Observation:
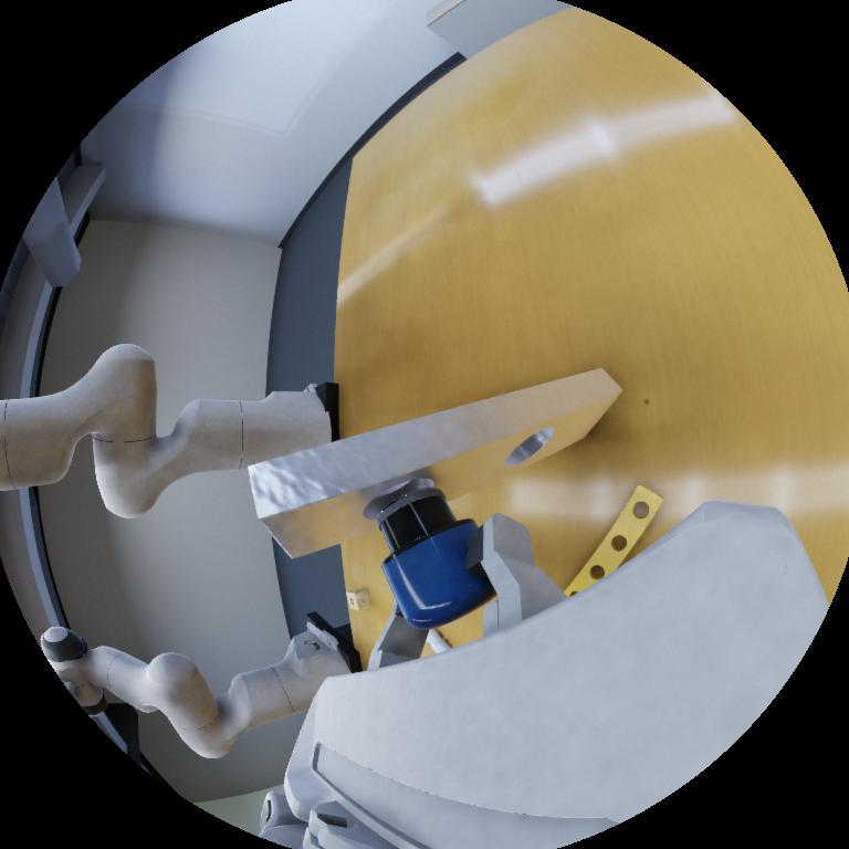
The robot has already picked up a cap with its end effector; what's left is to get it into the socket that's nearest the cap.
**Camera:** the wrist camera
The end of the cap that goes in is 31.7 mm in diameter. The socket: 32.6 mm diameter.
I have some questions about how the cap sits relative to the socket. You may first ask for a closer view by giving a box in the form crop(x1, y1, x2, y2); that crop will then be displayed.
crop(270, 450, 510, 690)
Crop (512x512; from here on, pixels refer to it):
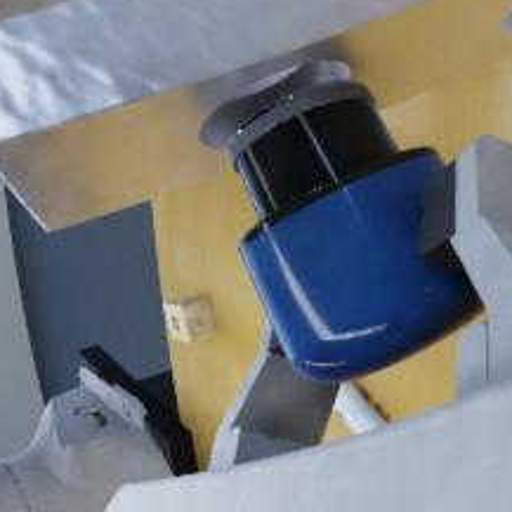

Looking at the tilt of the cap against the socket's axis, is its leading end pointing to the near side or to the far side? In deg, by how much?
Far side, 1°

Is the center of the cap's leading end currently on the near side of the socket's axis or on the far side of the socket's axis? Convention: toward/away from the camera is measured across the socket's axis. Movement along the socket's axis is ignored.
Far side

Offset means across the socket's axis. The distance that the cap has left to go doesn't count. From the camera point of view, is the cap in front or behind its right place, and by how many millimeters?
Behind, 5 mm

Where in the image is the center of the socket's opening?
[276, 108]

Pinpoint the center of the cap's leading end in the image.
[296, 118]

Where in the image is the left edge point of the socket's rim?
[202, 143]

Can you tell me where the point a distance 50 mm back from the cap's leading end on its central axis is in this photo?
[414, 341]

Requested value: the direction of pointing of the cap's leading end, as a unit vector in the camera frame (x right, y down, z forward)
[-0.44, -0.73, 0.52]

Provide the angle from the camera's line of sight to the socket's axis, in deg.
70°

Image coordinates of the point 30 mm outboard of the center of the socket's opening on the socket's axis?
[346, 243]

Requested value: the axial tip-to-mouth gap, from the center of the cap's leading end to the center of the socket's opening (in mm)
2 mm

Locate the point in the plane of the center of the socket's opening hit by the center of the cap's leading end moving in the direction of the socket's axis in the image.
[291, 109]
